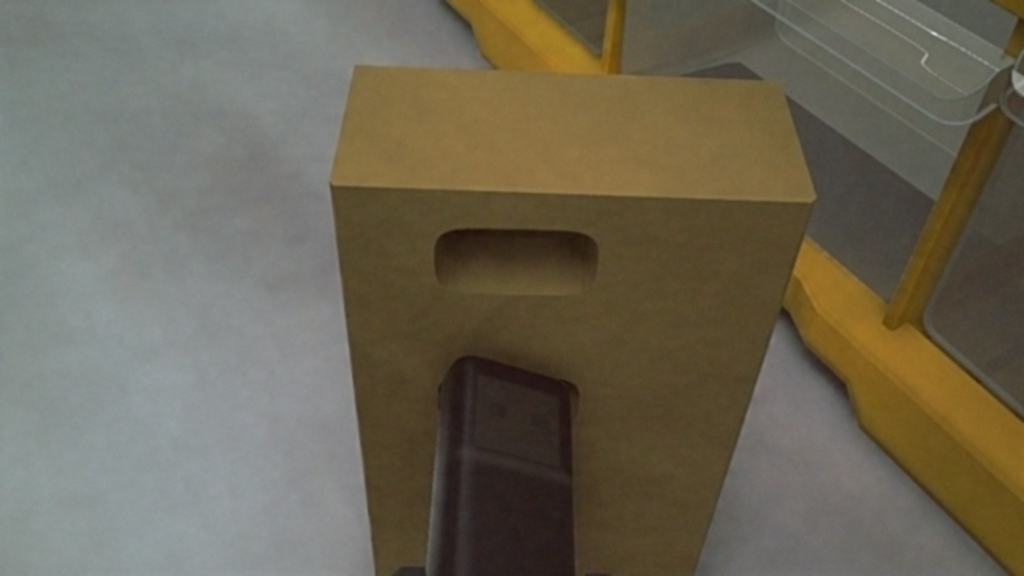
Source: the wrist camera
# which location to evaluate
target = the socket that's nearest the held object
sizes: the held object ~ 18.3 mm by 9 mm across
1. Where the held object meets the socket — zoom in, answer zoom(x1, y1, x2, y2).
zoom(350, 226, 700, 576)
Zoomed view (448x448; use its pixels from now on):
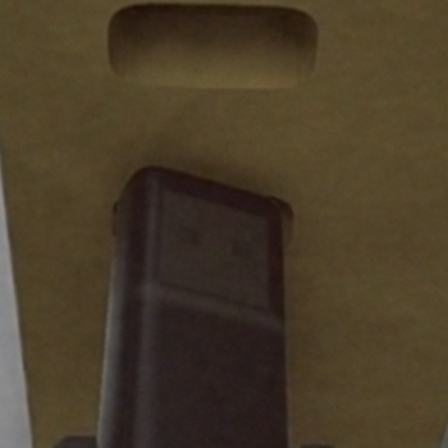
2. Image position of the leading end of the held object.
(200, 198)
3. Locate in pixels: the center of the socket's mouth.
(202, 225)
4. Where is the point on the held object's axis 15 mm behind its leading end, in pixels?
(198, 312)
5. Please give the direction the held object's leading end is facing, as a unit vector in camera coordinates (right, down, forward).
[0.02, -0.72, 0.70]
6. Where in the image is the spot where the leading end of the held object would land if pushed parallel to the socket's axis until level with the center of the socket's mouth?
(201, 190)
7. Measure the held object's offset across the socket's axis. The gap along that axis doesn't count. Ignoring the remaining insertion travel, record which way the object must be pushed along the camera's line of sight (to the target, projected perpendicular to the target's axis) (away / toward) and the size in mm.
Away, 6.3 mm
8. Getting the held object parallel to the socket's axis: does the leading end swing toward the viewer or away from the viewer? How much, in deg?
Away, 1°
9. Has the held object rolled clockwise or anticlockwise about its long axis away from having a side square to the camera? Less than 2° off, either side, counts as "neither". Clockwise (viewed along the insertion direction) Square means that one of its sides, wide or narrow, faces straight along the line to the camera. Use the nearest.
Clockwise
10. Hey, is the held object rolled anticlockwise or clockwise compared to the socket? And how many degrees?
Clockwise, 22°
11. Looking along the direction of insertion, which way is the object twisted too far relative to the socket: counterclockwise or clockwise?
clockwise
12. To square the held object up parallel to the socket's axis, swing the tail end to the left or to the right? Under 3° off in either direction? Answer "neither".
neither
